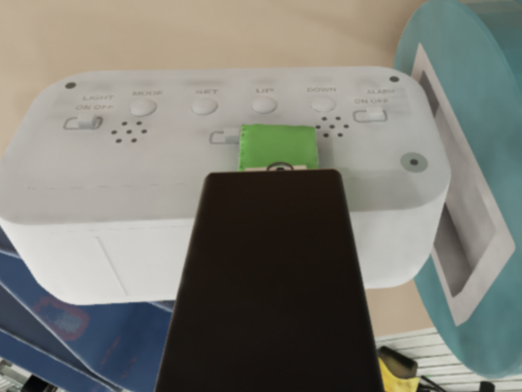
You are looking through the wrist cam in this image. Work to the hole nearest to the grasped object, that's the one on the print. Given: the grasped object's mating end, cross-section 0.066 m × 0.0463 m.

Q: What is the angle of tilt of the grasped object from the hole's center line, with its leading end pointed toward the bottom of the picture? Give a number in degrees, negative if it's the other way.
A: 5
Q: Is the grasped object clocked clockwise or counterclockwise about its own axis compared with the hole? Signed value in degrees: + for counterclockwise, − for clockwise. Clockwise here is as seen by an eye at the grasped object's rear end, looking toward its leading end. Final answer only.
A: 6
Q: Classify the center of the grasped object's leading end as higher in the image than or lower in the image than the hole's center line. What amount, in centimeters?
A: 0.51 cm higher
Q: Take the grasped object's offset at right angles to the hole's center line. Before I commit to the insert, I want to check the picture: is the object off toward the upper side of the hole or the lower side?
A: It's off toward the upper side in the picture.
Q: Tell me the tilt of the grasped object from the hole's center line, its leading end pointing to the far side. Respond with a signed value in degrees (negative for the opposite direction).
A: -4
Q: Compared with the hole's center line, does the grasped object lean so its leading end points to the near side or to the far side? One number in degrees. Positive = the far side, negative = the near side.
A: -4
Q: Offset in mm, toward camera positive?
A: -2.3 mm
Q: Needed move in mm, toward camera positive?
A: 2.3 mm
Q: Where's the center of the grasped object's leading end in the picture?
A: (428, 170)
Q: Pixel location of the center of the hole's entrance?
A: (438, 183)
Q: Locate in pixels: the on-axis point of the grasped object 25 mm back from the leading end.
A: (360, 172)
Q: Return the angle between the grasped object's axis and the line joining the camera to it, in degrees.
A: 74
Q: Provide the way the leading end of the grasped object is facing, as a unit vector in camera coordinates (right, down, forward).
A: [1.00, -0.03, 0.09]
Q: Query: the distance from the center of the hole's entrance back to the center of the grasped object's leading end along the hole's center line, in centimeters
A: 0.21
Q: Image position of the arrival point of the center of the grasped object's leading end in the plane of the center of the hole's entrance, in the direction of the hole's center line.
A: (434, 169)
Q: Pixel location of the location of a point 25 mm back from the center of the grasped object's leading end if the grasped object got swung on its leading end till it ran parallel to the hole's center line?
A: (362, 178)
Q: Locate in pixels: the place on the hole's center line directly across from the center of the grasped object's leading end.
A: (432, 183)
